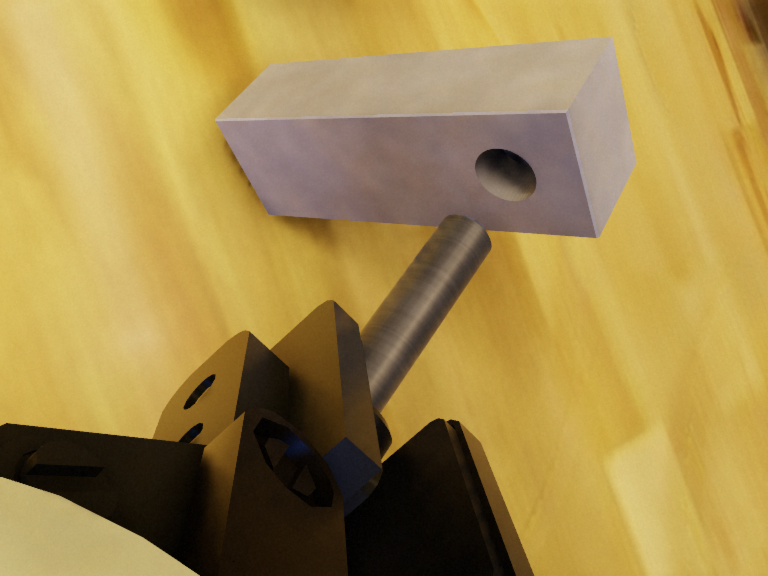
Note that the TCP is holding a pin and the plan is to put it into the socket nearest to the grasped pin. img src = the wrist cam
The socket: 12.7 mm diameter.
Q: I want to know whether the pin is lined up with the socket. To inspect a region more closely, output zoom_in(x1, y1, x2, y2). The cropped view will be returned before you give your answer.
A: zoom_in(260, 60, 640, 440)
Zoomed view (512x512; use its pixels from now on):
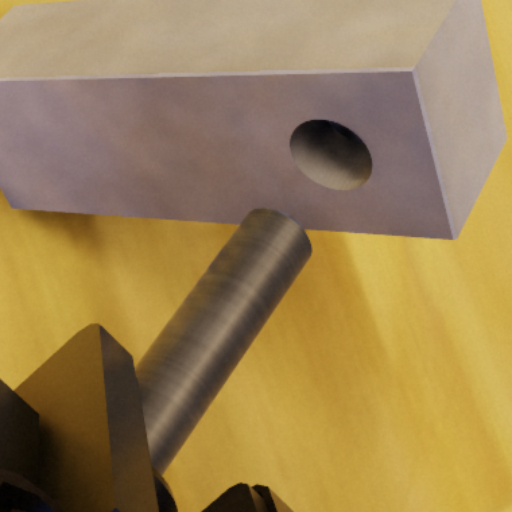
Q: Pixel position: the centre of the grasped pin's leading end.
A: [283, 229]
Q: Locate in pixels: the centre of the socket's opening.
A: [330, 155]
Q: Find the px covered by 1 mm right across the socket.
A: 7.0
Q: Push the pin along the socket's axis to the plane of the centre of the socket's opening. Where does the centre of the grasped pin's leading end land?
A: [339, 140]
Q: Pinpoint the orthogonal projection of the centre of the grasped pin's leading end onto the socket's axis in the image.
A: [274, 243]
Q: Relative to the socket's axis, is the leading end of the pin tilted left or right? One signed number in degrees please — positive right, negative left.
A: 2.4
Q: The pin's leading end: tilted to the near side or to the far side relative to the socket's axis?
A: near side
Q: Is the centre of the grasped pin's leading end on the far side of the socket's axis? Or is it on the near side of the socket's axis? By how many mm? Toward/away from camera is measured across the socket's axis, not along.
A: 3.6 mm to the near side
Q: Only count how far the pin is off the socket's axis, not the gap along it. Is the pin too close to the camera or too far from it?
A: Too close
